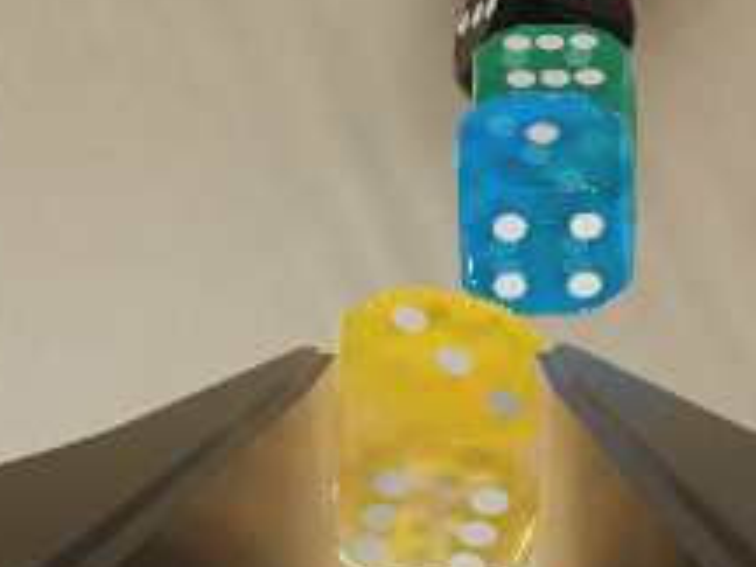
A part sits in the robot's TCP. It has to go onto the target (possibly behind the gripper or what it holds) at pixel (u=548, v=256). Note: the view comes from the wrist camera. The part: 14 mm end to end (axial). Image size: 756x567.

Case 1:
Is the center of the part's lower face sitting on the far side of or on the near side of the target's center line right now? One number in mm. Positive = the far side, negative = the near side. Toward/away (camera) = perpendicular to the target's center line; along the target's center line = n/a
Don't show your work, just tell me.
-6.3

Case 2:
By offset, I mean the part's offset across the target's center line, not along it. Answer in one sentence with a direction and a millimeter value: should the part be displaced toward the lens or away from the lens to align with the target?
It should be displaced 6.3 mm away from the lens.

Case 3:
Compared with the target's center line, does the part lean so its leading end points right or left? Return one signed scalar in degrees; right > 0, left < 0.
1
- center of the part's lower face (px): [429, 361]
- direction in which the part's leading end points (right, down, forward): [0.05, -0.54, 0.84]
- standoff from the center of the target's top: 17.9 mm
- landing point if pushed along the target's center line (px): [427, 199]
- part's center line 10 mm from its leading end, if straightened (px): [431, 473]
